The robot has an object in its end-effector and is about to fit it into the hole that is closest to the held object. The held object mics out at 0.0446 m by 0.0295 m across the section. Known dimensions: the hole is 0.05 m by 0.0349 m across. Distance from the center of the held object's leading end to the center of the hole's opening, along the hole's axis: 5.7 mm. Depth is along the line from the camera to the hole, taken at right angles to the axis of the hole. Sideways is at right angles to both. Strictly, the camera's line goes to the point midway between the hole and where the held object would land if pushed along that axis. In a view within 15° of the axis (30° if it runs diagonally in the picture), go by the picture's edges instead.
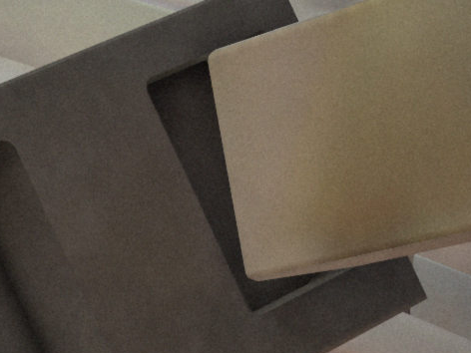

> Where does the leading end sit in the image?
(281, 160)
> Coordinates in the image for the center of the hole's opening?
(260, 170)
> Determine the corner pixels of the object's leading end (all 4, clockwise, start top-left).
(202, 53), (318, 43), (358, 265), (243, 282)
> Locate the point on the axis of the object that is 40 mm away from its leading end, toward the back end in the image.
(420, 122)
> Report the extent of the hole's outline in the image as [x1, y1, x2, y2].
[142, 27, 374, 319]
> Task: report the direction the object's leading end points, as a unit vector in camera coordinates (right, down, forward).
[-0.57, 0.13, 0.81]
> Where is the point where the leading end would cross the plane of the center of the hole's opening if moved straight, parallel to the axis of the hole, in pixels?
(263, 169)
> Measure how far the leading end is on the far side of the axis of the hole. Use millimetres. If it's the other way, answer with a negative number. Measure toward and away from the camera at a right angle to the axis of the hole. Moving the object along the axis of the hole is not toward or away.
0.8
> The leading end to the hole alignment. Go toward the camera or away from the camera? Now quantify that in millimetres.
toward, 0.8 mm
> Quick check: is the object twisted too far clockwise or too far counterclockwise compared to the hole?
clockwise
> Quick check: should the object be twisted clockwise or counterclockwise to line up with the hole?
counterclockwise
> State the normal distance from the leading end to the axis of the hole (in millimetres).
0.8 mm
